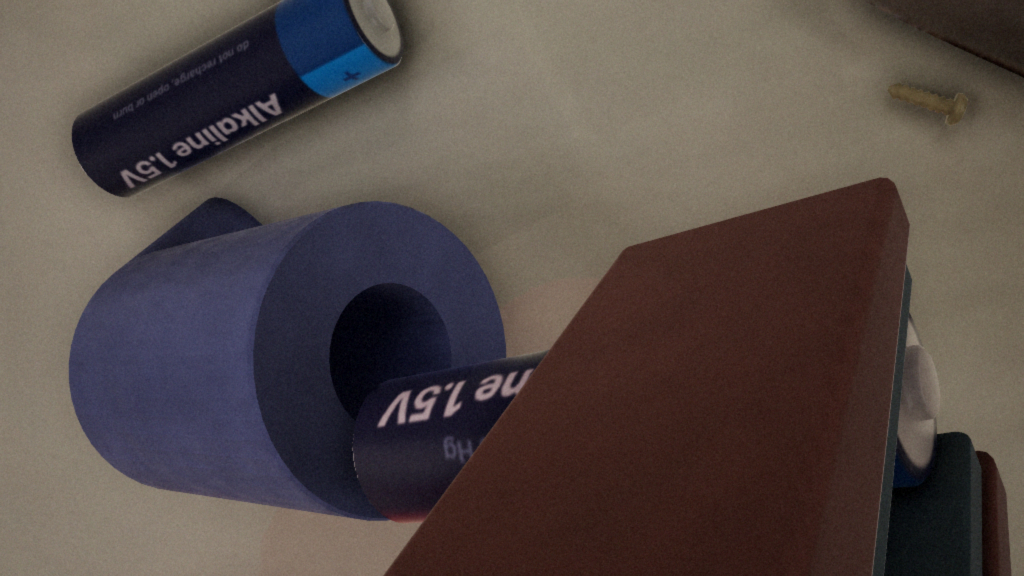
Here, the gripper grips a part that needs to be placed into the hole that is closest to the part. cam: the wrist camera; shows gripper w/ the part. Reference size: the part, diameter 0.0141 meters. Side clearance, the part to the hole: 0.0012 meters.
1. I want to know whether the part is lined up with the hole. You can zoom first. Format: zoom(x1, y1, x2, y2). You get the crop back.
zoom(140, 36, 680, 576)
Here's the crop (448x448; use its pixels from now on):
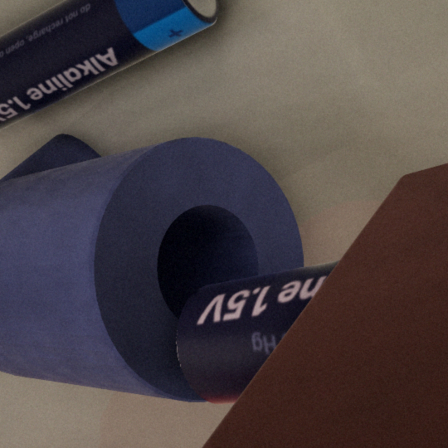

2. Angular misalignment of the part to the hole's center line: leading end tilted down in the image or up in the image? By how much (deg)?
Down, 7°

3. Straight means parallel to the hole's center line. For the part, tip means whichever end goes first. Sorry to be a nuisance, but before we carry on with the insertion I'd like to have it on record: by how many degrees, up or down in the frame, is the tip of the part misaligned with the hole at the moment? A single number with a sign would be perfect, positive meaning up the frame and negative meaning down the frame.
-7°

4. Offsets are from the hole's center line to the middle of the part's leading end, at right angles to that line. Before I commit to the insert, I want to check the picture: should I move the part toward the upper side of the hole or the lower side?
Move it toward the upper side in the picture.

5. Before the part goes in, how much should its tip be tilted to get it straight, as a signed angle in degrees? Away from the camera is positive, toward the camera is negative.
+9°

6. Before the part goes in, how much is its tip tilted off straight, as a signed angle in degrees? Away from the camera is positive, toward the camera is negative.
-9°

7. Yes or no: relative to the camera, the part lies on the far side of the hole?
No

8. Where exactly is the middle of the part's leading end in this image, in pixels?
(216, 343)

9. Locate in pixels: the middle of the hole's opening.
(210, 267)

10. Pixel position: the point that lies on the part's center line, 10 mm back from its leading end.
(281, 335)

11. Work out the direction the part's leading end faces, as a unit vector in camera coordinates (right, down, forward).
[-0.80, 0.19, 0.57]

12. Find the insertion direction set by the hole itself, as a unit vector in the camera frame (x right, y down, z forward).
[-0.69, 0.08, 0.72]

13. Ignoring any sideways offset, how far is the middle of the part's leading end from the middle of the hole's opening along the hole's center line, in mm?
7.9 mm

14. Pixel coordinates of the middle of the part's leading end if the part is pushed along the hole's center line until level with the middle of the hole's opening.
(177, 341)

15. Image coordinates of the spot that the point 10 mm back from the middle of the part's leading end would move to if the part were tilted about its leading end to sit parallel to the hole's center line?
(271, 347)

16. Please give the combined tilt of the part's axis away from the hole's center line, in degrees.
12°
